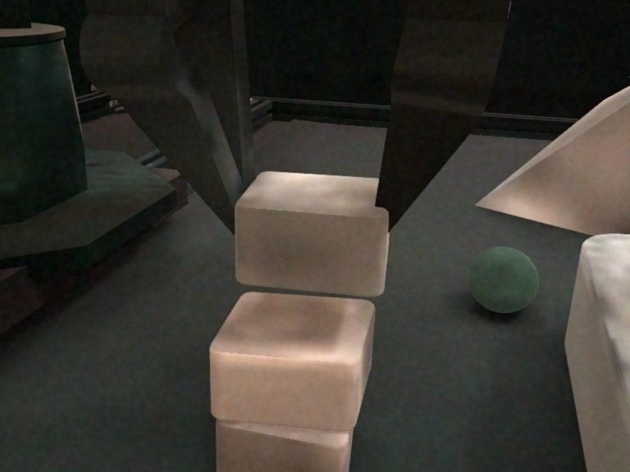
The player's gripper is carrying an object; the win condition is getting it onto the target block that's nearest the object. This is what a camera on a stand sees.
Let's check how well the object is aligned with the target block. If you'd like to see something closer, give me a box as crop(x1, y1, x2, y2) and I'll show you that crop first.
crop(150, 162, 460, 472)
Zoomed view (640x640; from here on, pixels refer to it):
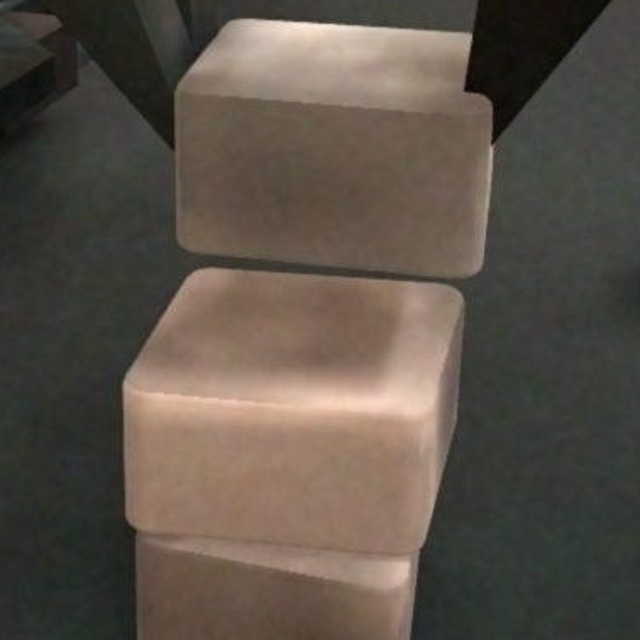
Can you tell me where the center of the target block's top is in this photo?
(305, 328)
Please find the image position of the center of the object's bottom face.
(339, 213)
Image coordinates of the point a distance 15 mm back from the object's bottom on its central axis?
(343, 108)
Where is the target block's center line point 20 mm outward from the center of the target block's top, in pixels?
(309, 192)
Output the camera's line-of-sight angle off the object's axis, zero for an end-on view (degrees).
70
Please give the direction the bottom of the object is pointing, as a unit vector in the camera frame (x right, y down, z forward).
[-0.03, 0.95, 0.31]
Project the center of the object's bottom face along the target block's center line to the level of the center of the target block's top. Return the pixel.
(335, 314)
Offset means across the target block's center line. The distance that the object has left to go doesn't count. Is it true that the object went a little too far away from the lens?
Yes
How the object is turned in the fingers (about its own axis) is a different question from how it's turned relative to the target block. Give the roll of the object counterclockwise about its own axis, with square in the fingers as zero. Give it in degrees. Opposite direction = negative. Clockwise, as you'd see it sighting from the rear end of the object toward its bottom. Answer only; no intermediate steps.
7
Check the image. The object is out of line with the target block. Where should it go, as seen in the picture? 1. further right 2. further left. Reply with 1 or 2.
2
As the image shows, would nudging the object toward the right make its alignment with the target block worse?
Yes
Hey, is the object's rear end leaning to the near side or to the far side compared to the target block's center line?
Far side
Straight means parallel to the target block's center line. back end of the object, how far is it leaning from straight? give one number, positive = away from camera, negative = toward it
+2°
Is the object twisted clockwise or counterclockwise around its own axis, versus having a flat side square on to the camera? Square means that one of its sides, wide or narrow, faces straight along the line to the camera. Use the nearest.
Clockwise
